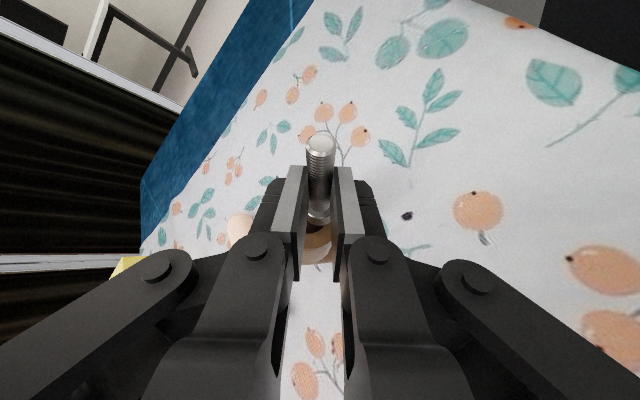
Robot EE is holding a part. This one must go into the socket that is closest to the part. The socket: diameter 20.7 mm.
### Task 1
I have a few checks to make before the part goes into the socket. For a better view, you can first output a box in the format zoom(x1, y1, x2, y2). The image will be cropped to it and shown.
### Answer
zoom(240, 110, 380, 250)
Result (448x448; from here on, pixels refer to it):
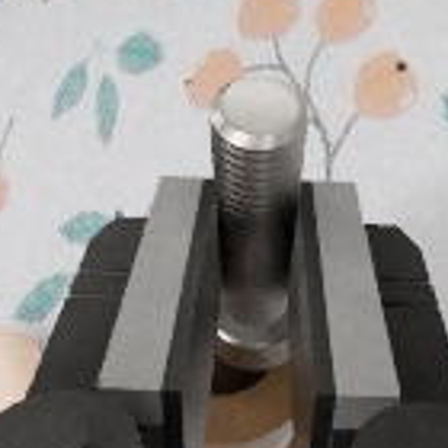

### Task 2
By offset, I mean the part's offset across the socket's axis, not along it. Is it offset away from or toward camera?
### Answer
Away

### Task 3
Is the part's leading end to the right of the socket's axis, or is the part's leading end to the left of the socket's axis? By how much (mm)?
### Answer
Right, 5.6 mm

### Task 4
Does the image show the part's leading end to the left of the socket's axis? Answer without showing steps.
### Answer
No

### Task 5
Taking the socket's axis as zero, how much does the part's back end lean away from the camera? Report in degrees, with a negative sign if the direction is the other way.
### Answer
-1.4

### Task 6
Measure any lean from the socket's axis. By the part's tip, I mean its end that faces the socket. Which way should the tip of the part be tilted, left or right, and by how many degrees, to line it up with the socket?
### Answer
Left, 5.1 degrees

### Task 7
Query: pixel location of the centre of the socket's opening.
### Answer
(217, 334)

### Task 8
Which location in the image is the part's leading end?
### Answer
(254, 326)

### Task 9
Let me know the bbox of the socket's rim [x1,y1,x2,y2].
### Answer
[151, 278, 281, 396]

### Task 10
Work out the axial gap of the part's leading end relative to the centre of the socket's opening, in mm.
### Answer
2.1 mm

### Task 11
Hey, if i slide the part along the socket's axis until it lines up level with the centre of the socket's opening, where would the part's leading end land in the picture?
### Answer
(252, 332)

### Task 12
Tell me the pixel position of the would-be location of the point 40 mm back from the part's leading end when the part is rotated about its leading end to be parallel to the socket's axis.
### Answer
(291, 165)
